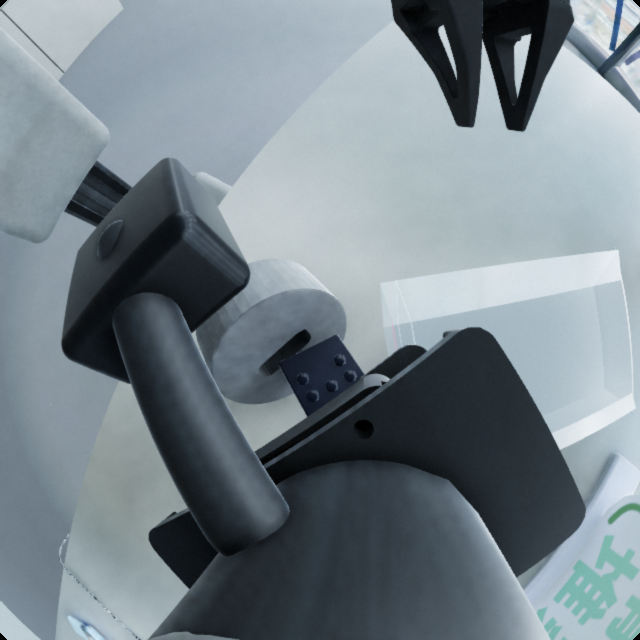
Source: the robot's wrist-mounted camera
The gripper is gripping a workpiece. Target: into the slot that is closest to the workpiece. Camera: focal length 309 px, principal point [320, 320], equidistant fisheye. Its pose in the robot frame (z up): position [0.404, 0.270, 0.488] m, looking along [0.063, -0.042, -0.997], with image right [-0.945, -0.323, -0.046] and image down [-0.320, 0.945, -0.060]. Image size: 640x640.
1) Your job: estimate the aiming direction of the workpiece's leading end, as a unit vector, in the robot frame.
[0.72, -0.55, -0.42]
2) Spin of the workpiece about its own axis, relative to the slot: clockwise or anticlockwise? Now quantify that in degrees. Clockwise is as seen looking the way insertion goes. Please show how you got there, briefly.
Across its leading end, its midline runs from [279, 365] to [336, 337]
Matched to the slot, that would run from [282, 369] to [335, 332]
So it's rolled about 21° clockwise
Final answer: Clockwise, 21°
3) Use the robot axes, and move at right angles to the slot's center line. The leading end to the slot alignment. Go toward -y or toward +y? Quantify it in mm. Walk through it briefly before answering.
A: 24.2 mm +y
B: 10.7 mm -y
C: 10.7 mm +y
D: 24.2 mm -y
Move to the right ≈ -12.6 mm, along [-0.57, -0.81, -0.13]
Move further from the camera ≈ 1.3 mm, along [-0.41, 0.41, -0.81]
y: -12.6 × -0.81 + 1.3 × 0.41 = 10.7 mm
Final answer: C
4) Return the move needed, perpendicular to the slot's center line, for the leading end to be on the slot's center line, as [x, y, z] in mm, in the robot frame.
[6.6, 10.7, 0.5]
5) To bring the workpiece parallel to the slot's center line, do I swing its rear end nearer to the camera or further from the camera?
Nearer
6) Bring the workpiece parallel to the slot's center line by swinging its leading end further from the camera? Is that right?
Yes
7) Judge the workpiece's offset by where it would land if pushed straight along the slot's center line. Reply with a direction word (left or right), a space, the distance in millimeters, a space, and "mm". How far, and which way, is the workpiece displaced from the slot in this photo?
right 12.6 mm
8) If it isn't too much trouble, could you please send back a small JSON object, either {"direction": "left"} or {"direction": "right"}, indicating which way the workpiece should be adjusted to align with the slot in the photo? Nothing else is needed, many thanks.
{"direction": "left"}
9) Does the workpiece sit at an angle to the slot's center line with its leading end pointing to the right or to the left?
Right
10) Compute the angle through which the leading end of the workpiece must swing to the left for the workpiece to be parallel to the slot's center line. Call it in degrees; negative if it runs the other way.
5
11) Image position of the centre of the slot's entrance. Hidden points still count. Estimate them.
[284, 354]
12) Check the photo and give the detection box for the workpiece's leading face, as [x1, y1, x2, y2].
[278, 333, 336, 366]
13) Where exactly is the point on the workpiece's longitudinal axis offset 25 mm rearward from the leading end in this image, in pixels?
[329, 386]
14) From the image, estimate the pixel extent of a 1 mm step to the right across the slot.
1.7
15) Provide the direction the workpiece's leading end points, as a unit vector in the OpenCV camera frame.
[-0.48, -0.73, 0.49]
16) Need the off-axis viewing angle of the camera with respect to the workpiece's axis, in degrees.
64°
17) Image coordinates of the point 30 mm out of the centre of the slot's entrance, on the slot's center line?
[309, 390]
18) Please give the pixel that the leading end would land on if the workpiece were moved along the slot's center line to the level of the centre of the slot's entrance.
[300, 341]
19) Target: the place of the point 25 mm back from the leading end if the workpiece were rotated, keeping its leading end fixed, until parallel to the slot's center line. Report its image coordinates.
[331, 381]
